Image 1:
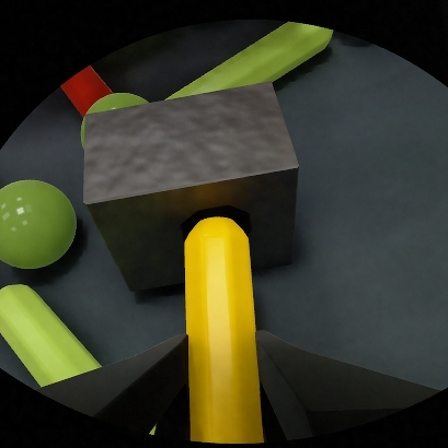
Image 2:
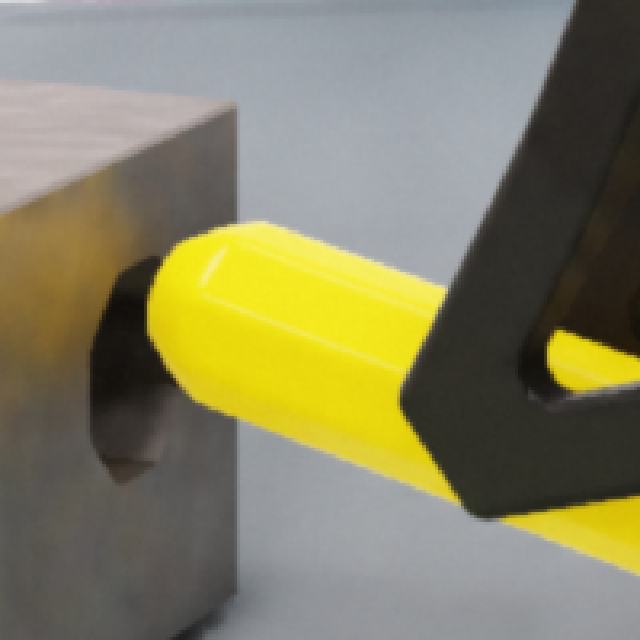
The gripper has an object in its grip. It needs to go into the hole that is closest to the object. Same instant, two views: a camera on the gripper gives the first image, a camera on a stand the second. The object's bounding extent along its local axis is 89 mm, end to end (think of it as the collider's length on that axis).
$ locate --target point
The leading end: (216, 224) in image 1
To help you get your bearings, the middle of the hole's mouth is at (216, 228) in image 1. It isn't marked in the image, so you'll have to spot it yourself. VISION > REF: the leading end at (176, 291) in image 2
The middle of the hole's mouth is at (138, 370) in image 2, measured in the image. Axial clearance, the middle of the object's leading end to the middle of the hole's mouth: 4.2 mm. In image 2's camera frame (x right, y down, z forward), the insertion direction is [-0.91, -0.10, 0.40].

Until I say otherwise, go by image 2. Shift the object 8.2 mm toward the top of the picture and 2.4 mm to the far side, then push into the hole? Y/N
No. That move goes the wrong way. Swing the object's back end 13° toward the top of the picture and 3° to the far side, pivoting on its leading end. Move the object 8.2 mm toward the bottom of the picture and 2.4 mm to the far side. Then guide it straight in.
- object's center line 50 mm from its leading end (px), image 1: (225, 411)
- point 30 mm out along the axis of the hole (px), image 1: (232, 319)
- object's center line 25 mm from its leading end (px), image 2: (391, 372)
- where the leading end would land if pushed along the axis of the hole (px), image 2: (137, 286)
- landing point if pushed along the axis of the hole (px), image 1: (213, 212)

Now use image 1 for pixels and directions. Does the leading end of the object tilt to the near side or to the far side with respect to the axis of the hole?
near side

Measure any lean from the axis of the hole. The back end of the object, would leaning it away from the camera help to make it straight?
No
